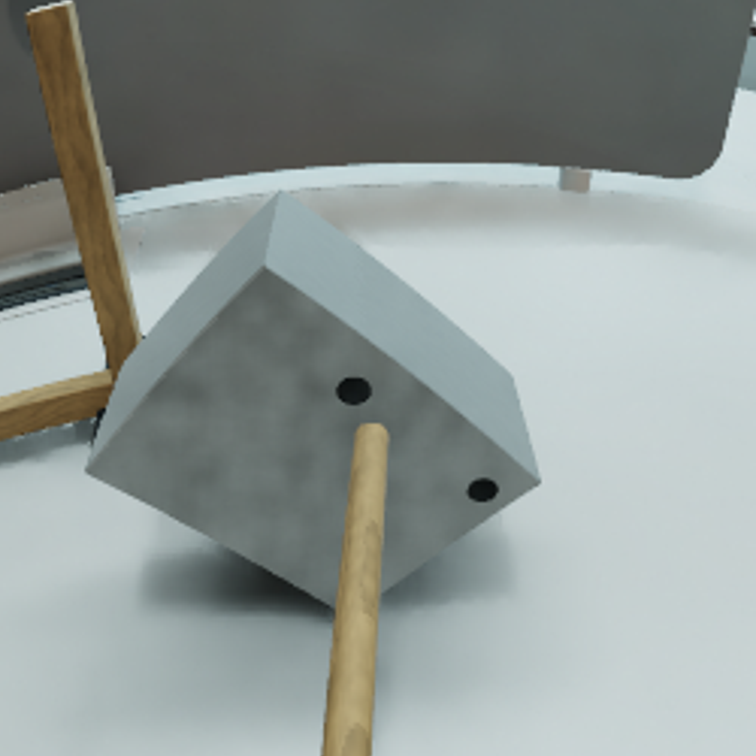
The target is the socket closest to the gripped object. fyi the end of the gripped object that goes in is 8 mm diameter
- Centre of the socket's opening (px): x=353, y=391
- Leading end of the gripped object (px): x=371, y=434
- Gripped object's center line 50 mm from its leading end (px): x=361, y=556
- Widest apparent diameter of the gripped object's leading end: 34 px
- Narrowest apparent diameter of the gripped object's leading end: 27 px
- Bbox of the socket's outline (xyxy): [336, 377, 371, 404]
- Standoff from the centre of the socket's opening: 0.0172 m
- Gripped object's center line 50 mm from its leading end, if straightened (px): x=377, y=570
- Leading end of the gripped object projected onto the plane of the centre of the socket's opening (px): x=370, y=398
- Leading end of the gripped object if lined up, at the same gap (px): x=354, y=426

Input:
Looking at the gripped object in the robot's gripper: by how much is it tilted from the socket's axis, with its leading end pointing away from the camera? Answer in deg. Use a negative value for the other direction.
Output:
5

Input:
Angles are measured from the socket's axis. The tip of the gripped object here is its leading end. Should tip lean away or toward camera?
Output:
toward

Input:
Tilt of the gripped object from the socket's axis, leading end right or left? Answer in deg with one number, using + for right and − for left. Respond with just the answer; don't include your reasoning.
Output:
4

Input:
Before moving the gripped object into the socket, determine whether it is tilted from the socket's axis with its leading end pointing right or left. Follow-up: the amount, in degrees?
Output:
Right, 4°

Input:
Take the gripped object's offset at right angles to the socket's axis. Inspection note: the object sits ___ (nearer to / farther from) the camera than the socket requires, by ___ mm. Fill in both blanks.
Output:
Farther from, 2.6 mm

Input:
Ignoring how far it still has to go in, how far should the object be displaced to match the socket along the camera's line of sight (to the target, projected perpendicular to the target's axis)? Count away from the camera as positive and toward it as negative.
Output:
-2.6 mm
